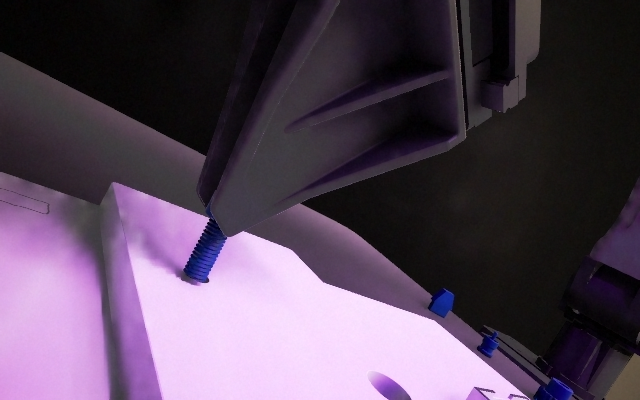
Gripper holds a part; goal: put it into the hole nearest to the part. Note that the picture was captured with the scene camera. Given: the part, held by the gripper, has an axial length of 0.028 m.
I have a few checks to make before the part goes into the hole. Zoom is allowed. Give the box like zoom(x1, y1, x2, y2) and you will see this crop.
zoom(150, 200, 250, 300)
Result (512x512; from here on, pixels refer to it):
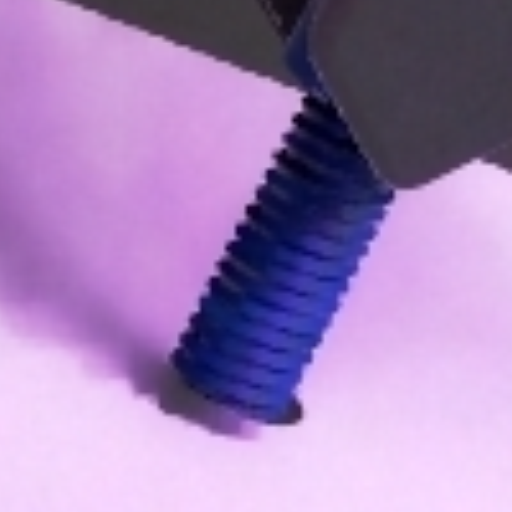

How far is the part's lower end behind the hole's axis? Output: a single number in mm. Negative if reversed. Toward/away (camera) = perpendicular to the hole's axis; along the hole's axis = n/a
-6.3
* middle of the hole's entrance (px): [239, 384]
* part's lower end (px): [226, 386]
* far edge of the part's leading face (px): [236, 368]
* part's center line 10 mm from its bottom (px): [299, 244]
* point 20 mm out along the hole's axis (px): [386, 120]
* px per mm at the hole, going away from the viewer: 5.7
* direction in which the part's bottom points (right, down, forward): [-0.46, 0.89, 0.04]
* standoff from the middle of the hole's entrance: 1.9 mm
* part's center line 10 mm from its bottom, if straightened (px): [302, 248]
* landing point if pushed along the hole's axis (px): [211, 413]
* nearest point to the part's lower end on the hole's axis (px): [253, 359]
